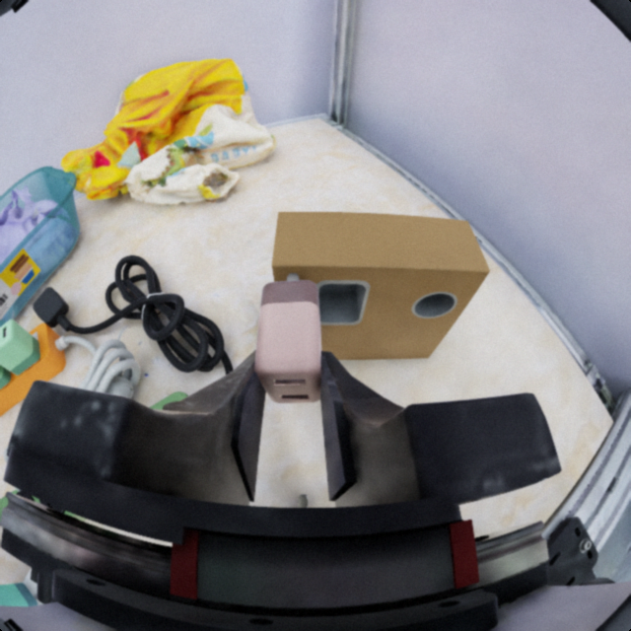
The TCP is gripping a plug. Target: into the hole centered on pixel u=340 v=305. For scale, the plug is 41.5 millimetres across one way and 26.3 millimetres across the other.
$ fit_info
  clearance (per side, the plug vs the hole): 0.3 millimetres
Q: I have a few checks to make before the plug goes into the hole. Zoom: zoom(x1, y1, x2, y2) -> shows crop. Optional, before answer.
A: zoom(120, 130, 450, 460)
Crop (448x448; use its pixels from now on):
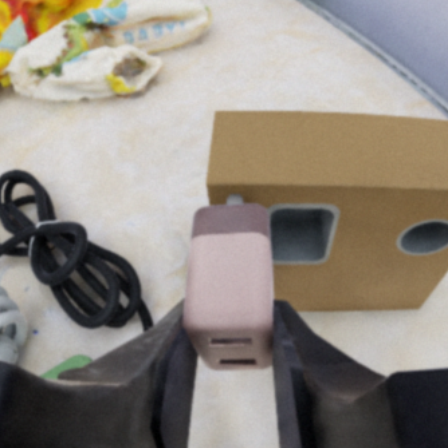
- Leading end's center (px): (236, 205)
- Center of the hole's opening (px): (299, 237)
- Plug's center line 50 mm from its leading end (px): (233, 319)
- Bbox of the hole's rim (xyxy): [269, 208, 335, 261]
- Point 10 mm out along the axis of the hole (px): (300, 256)
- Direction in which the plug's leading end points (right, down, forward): [-0.02, -0.82, 0.57]
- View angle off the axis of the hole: 56.2°
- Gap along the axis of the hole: 2 mm
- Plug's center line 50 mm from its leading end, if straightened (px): (231, 322)
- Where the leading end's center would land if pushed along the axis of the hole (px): (237, 201)
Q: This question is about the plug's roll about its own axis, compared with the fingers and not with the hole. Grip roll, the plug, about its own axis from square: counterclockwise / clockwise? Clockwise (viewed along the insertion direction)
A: Counterclockwise
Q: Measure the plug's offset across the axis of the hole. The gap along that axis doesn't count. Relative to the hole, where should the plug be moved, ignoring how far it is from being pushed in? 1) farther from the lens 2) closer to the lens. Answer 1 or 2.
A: 1
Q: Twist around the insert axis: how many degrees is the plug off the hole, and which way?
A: 3.7°, counterclockwise
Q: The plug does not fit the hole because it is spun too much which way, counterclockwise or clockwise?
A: counterclockwise
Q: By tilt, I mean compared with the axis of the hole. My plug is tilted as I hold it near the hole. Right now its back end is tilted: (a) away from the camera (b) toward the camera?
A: b
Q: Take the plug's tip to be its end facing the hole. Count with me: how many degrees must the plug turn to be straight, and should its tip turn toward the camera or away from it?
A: 2.7 degrees, toward the camera.
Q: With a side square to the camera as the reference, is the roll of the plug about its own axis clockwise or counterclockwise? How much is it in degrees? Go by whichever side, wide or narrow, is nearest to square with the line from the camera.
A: Counterclockwise, 7.6°
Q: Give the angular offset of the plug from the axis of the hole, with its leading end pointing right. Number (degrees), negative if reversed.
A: -1.1
